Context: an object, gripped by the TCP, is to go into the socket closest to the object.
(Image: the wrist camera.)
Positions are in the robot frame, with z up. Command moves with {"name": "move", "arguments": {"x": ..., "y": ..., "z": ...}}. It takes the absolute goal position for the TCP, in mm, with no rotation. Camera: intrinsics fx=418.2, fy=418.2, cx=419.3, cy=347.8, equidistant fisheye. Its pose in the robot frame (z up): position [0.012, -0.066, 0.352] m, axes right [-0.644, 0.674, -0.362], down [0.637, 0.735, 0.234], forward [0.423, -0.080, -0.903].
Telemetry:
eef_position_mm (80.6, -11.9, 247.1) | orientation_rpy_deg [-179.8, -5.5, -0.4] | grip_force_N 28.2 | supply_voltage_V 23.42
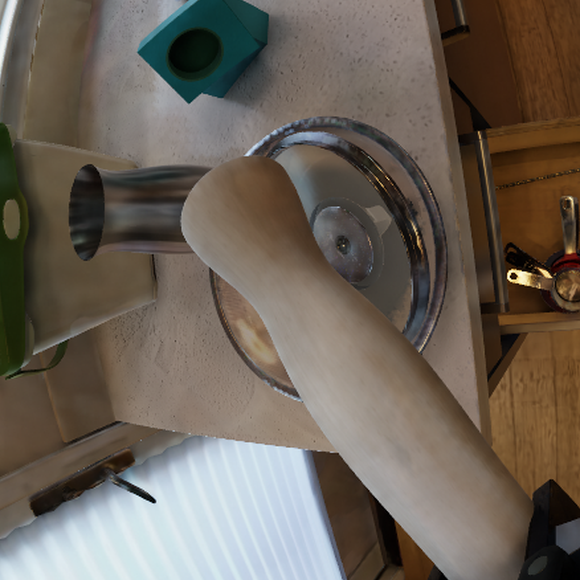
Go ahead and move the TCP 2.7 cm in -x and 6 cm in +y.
{"name": "move", "arguments": {"x": 53.6, "y": 48.1, "z": 247.1}}
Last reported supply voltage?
23.42 V
